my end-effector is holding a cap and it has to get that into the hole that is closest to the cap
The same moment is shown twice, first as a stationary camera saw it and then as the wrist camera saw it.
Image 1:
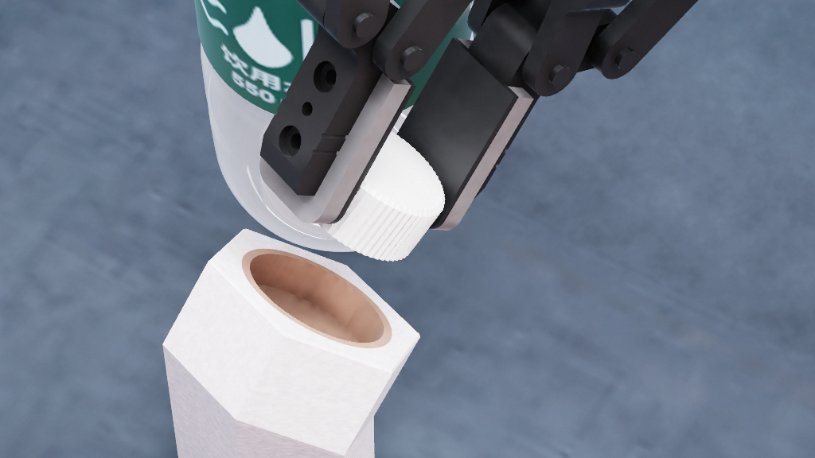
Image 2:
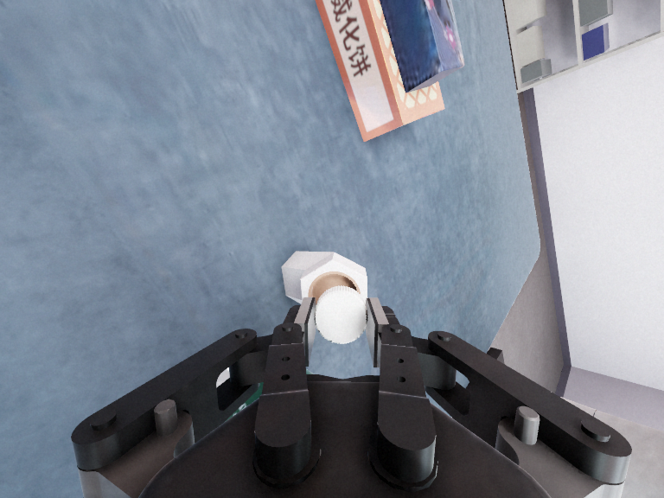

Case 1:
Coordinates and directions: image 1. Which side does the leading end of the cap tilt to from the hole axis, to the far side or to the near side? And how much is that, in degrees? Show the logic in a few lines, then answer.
If it were straight, the cap would be seen about 70° from end-on
It's seen about 63° from end-on
Its tail end leans 70 - 63 = 7° to the near side, so its leading end points to the far side
Answer: 7° to the far side
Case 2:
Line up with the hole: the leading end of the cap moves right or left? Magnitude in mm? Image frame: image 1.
2.9 mm right
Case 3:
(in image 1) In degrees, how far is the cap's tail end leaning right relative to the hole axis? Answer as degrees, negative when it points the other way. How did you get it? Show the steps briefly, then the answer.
Leading end at (351, 209)
10 mm back along its center line: (377, 176)
If it were straight, that would be at (373, 171)
The difference has a component of 6.0 px right
At about 4.71 px/mm, that's 6.0 / 4.71 = 1.3 mm
Its tail end leans asin(1.3 / 10) = 7° that way, so its leading end points left
Answer: 7
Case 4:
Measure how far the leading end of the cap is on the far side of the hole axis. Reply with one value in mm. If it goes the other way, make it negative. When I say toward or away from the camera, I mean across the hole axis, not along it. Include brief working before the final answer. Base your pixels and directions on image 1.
Image 1: leading end at (351, 209), hole at (317, 297)
Image 2: leading end at (341, 310), hole at (334, 296)
Let g be the gap along the axis, d the offset away from image 1's camera, and s the offset to the right in image 1
s ≈ -2.9 mm
In image 1 it looks 20.0 mm out along the axis: 0.93 g + 0.37 d = 20.0
In image 2 it looks 5.3 mm across the axis (right is positive): -0.7 d - 0.71 s = 5.3
Solving: g = 23.3 mm, d = -4.6 mm
Answer: -4.6
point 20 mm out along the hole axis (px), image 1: (359, 222)
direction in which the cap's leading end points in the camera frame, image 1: [-0.55, 0.70, 0.44]
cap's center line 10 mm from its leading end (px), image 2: (340, 315)
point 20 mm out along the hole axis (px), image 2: (332, 309)
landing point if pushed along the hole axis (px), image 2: (342, 296)
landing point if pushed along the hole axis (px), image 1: (301, 298)
